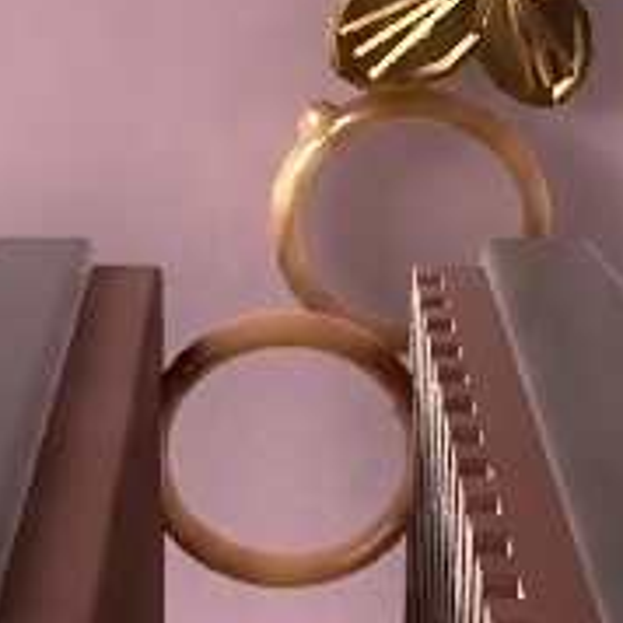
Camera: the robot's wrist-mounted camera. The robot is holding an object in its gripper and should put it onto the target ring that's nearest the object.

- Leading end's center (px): [294, 437]
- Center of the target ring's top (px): [402, 228]
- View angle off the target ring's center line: 23°
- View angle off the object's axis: 26°
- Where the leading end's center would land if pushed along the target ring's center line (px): [306, 329]

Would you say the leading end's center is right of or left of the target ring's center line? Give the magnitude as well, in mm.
Left, 4 mm

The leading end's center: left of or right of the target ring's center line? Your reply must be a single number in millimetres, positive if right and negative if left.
-4

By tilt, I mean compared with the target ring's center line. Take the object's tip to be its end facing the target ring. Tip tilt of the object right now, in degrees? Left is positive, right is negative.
+3°

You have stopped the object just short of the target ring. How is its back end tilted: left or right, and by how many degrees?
Right, 3°

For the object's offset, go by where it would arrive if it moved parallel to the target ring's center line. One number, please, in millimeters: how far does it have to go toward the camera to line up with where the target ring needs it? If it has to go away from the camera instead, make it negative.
+5 mm

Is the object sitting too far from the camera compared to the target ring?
Yes
